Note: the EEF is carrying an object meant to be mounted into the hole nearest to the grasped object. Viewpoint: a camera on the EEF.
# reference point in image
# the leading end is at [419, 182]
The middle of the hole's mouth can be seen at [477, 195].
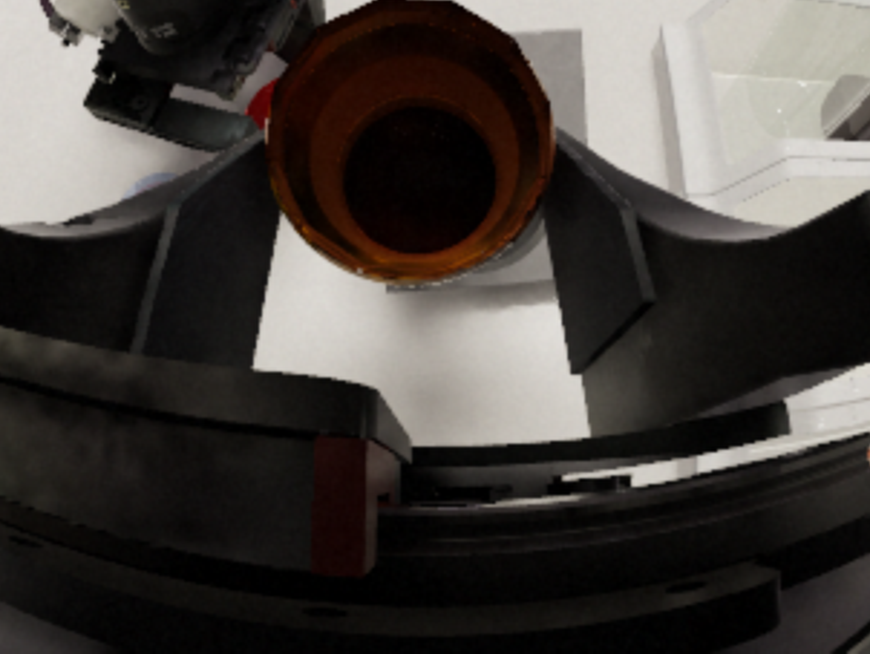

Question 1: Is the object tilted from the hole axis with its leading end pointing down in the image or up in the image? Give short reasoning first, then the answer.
Leading end at [419, 182]
50 mm back along its center line: [417, 172]
If it were straight, that would be at [417, 209]
The difference has a component of 36.2 px up in the image
At about 2.75 px/mm, that's 36.2 / 2.75 = 13.2 mm
Its back end leans asin(13.2 / 50) = 15° that way, so its leading end points down in the image
=> down

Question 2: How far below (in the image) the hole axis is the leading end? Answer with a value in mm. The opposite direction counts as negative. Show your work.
Leading end at [419, 182], hole at [477, 195]
Gap along the axis ≈ 18.9 mm
Pushed straight in, it lands at [420, 175]
Its miss has a component of 20.6 px up in the image
Scale that way ≈ 2.06 px/mm
Offset = 20.6 / 2.06 = 10.0 mm
=> -10.0

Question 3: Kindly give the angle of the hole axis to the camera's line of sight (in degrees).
13°

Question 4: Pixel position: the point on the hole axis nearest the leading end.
[480, 204]
